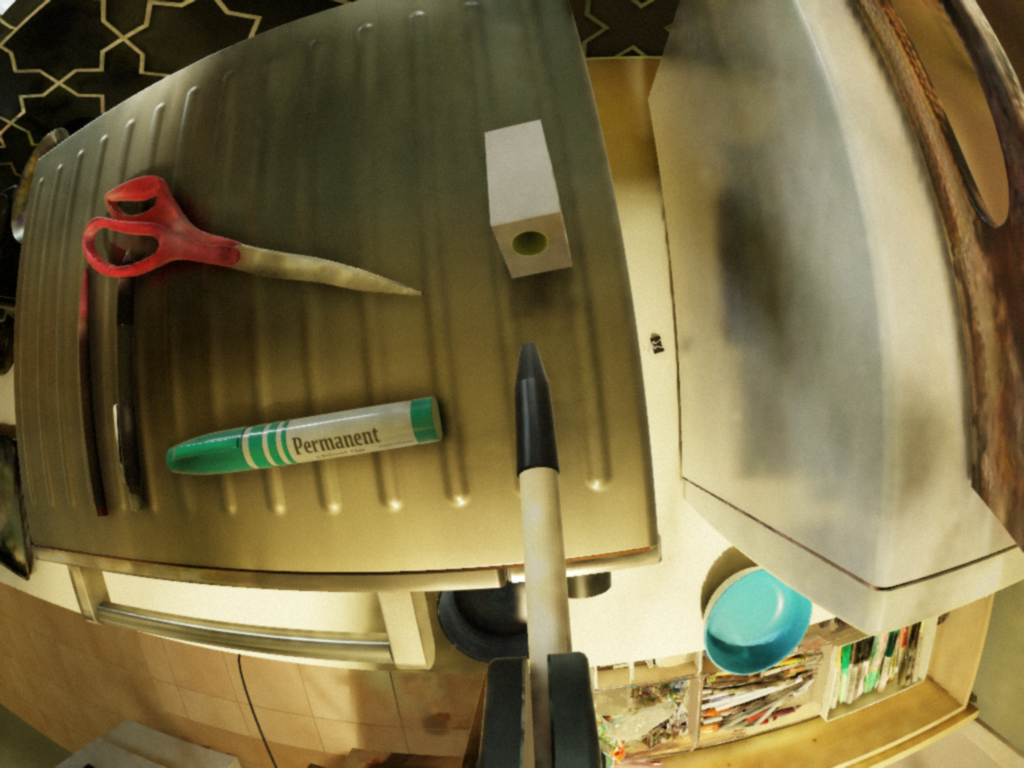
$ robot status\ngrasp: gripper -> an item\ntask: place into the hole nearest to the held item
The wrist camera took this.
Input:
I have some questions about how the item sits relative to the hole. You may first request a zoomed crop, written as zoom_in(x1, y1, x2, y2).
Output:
zoom_in(340, 160, 650, 470)
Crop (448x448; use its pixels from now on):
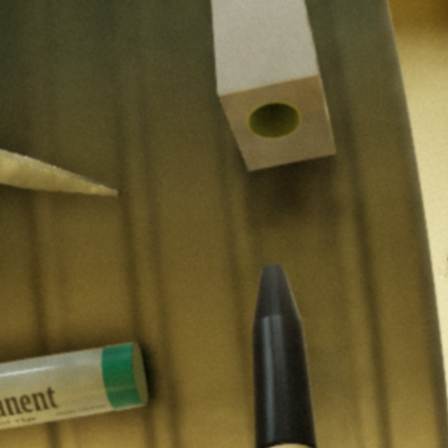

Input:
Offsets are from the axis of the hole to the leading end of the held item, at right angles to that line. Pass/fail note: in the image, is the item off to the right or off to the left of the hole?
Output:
Off to the left

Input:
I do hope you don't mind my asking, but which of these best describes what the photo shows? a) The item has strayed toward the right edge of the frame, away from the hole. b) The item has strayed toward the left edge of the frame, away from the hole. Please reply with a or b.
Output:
b

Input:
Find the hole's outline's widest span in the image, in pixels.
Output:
52

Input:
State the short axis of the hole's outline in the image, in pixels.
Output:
35

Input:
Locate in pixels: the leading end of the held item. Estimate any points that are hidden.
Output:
[272, 269]

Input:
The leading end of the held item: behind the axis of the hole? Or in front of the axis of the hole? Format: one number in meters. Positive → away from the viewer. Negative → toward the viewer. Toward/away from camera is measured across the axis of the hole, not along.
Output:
0.0049

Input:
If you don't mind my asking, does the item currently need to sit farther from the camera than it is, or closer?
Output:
closer

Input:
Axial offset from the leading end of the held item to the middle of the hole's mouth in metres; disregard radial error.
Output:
0.0294 m

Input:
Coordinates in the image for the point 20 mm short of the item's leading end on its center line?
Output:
[280, 372]

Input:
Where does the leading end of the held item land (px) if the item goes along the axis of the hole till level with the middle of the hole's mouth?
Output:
[258, 140]

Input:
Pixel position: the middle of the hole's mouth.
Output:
[274, 121]

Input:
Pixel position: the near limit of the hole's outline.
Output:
[272, 103]

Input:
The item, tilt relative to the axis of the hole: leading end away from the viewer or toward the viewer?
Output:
Away

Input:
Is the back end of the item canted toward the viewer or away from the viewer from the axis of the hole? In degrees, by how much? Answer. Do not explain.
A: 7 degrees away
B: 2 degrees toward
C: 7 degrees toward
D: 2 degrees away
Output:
C
